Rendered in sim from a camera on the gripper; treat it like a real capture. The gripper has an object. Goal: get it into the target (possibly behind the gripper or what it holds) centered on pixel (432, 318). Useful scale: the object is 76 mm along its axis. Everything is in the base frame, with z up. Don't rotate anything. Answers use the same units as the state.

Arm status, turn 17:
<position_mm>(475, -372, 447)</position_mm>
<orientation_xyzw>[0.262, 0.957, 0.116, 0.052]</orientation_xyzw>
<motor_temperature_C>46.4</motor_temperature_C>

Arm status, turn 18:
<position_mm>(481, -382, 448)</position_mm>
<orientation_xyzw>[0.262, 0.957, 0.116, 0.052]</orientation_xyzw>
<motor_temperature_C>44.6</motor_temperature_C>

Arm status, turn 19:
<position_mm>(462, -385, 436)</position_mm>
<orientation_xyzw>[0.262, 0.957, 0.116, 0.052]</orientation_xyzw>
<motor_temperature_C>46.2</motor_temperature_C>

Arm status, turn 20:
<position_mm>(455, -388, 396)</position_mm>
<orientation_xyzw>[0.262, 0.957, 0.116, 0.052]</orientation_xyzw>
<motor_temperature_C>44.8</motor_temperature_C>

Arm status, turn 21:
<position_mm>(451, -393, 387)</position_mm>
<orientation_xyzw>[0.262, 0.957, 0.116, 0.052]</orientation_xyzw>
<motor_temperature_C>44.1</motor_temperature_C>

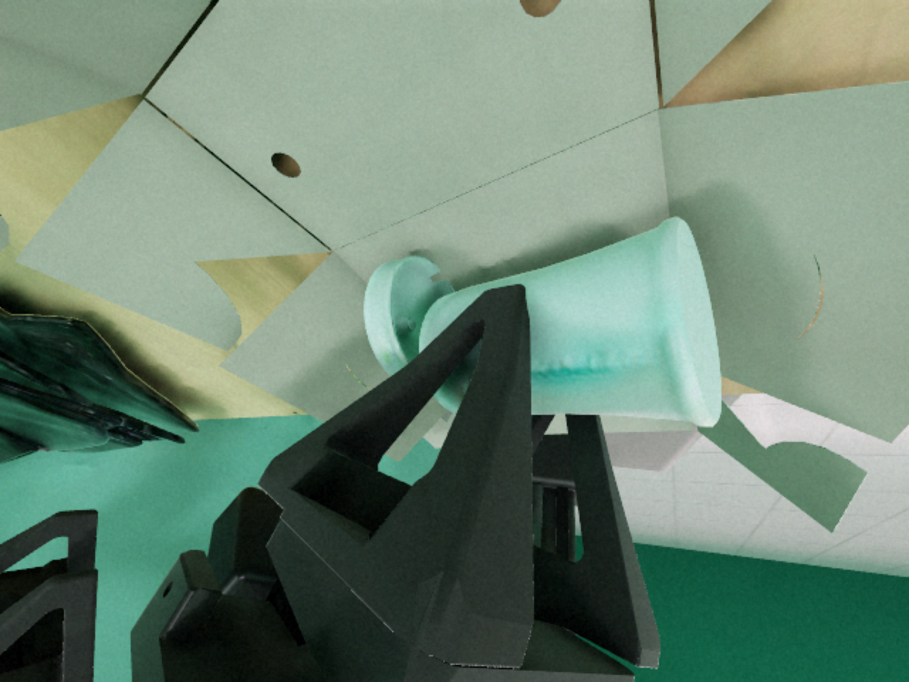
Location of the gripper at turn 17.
(475, -372, 447)
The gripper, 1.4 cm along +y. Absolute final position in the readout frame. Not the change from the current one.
(451, -379, 387)
